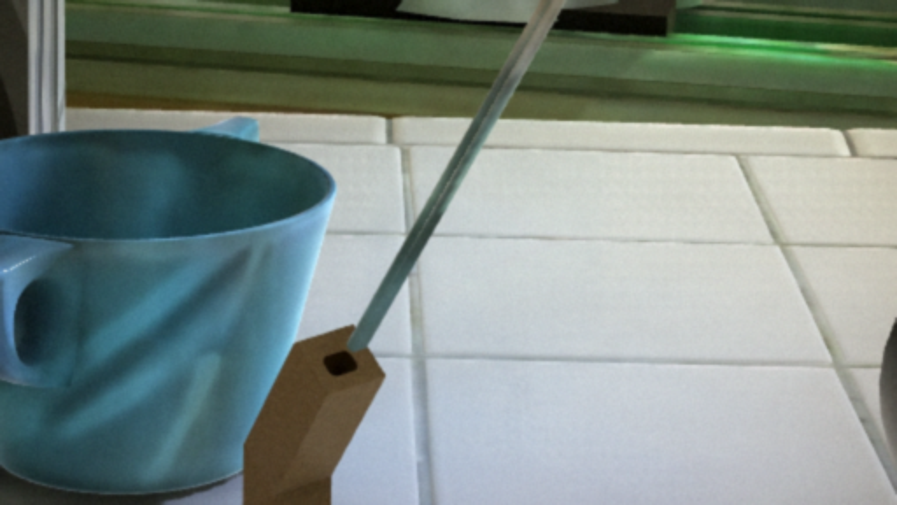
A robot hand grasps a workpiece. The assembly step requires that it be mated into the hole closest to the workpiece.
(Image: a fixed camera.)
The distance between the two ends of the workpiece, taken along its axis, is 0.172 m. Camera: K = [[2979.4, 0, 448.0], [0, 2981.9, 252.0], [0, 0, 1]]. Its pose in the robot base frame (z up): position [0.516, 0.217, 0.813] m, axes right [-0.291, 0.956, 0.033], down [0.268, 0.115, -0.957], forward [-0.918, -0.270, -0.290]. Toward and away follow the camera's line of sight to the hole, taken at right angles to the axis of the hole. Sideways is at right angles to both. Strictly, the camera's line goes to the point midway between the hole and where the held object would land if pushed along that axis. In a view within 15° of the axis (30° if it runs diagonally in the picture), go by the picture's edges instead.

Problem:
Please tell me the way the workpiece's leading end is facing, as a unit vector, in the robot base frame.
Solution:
[-0.43, -0.46, -0.78]

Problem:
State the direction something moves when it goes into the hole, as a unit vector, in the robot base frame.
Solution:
[-0.43, -0.44, -0.79]
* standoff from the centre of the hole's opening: 9.4 mm

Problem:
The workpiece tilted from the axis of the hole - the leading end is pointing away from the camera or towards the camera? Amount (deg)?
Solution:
0°

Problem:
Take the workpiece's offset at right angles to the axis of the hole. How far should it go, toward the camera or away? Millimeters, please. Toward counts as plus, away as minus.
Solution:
-1.5 mm

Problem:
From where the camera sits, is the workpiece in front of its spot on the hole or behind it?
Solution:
in front
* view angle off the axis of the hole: 39°
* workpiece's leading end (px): (357, 344)
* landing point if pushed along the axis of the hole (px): (343, 371)

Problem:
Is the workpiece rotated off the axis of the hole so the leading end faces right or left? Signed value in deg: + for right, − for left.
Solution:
-1

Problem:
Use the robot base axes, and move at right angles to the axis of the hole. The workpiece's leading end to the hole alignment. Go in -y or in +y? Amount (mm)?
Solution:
-y, 1.0 mm

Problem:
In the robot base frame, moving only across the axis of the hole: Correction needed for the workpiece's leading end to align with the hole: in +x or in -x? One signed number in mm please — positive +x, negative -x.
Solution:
-1.1

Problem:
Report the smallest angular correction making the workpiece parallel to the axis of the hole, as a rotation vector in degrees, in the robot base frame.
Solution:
[1, 0, 0]
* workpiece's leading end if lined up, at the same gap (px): (354, 337)
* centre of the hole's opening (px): (340, 363)
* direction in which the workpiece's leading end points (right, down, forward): [-0.34, 0.58, 0.74]
